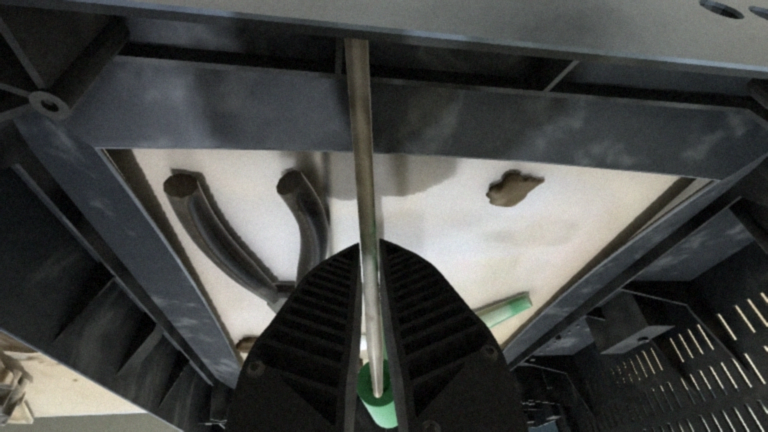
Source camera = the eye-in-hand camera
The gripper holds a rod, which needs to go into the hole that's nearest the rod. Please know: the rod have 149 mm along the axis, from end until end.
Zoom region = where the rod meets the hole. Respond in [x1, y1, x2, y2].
[320, 332, 420, 432]
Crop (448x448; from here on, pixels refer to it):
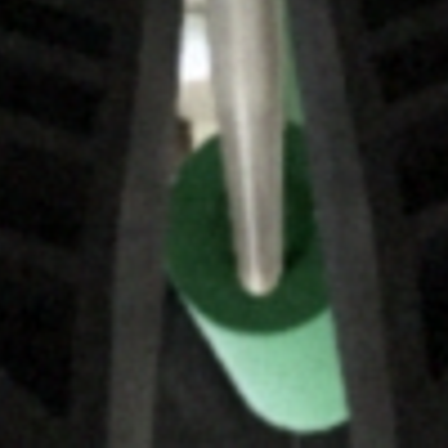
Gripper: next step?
Tilt the rod's tail end 3.7° to the left and 14.6° toward the bottom of the picture, pivoting on its leading end. Move the rod 7.1 mm toward the top of the picture. Then guide it straight in.
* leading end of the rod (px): (259,273)
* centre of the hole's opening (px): (262,222)
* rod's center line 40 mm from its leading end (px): (245,37)
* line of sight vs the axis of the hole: 14.9°
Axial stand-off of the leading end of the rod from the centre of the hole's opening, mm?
Unclear when looking along the axis: about 0 to 18 mm. A side view would help.
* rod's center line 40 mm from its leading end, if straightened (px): (209,156)
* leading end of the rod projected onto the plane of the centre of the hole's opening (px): (268,294)
